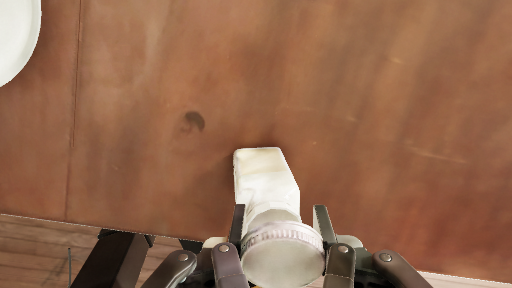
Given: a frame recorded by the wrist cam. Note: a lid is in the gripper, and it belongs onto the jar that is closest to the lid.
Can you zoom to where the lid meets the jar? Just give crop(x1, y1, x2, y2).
crop(180, 108, 360, 288)
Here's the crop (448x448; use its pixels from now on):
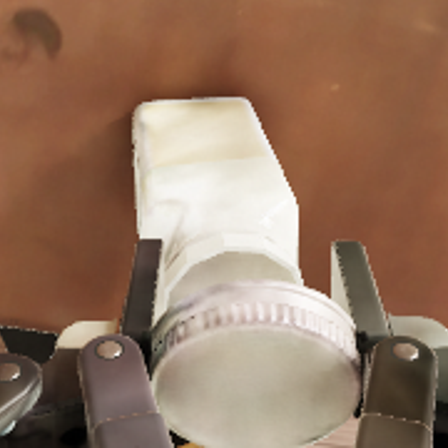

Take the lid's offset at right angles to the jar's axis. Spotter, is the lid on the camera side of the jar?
Yes

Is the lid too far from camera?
No

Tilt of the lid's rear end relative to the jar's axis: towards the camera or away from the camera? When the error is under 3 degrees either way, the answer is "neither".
Away

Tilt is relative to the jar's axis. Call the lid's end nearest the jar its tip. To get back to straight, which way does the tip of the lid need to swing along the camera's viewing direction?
Away from the camera
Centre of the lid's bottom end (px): (252, 352)
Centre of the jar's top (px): (234, 312)
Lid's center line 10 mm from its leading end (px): (255, 393)
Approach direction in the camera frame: [-0.09, -0.33, 0.94]
